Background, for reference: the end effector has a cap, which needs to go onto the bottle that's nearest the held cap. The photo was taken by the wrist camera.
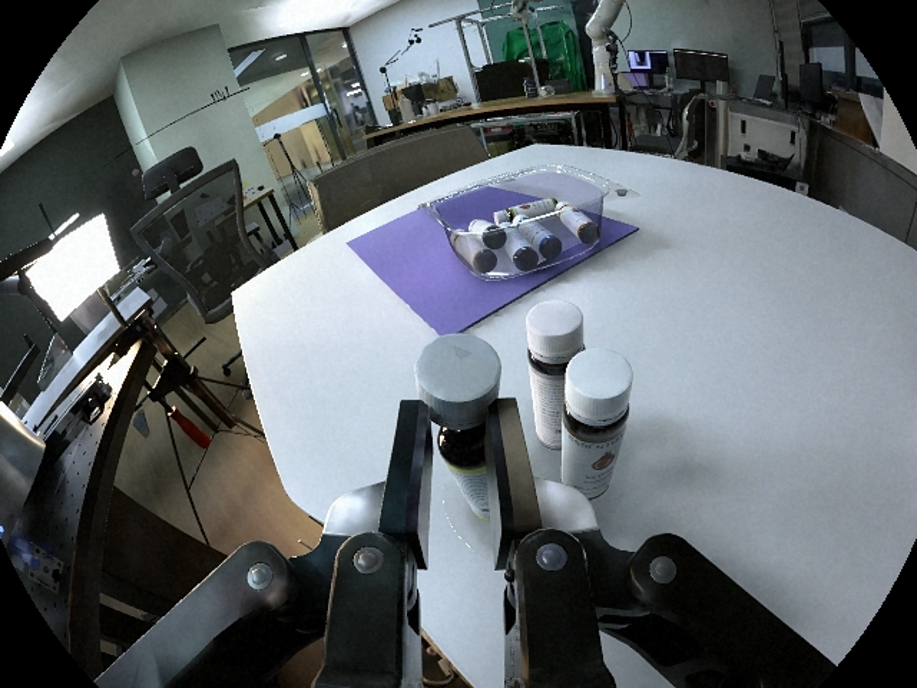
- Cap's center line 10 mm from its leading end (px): [458, 373]
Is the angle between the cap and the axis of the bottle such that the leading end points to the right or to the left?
Left
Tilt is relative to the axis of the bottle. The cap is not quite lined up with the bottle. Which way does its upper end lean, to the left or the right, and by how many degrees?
To the right, 10°
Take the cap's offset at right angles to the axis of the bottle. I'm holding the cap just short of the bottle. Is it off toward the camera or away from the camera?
It's off toward the camera.
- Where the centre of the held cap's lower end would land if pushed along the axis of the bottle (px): [470, 428]
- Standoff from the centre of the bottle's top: 16.5 mm
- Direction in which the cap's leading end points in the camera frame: [0.00, 0.65, 0.76]
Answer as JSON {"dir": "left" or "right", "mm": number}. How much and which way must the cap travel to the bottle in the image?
{"dir": "left", "mm": 0.9}
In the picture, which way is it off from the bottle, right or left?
right
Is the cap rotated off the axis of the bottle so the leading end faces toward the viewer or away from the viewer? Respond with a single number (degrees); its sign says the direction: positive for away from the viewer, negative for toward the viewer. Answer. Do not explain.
12
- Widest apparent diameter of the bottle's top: 51 px
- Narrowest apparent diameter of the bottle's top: 40 px
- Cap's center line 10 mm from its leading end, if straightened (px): [449, 369]
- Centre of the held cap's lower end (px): [458, 394]
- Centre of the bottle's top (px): [464, 420]
